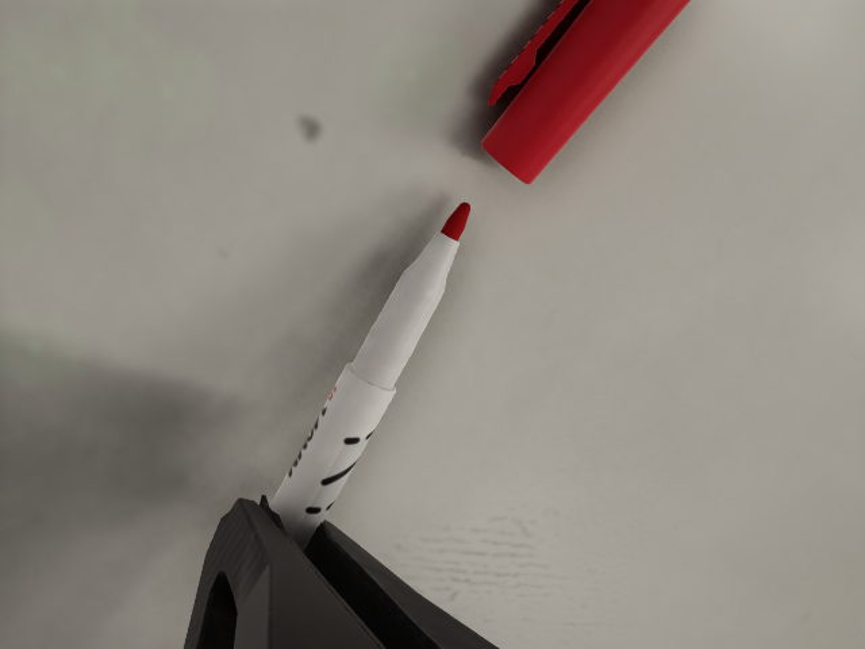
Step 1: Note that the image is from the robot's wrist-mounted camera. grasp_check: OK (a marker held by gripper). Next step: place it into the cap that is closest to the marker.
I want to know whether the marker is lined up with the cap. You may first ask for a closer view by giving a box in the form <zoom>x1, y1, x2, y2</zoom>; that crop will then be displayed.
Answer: <zoom>300, 140, 550, 390</zoom>
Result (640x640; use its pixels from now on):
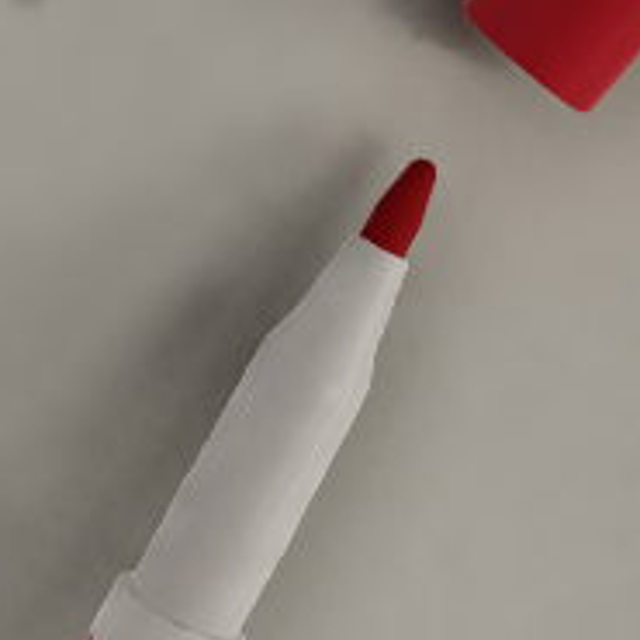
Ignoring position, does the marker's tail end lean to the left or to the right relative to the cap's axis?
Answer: Right
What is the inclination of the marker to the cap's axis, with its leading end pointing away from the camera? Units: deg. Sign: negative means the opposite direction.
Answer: 8
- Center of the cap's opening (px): (523, 62)
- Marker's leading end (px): (429, 159)
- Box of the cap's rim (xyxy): [468, 15, 578, 108]
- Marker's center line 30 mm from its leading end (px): (218, 543)
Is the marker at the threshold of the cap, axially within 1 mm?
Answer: No
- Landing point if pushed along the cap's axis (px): (516, 53)
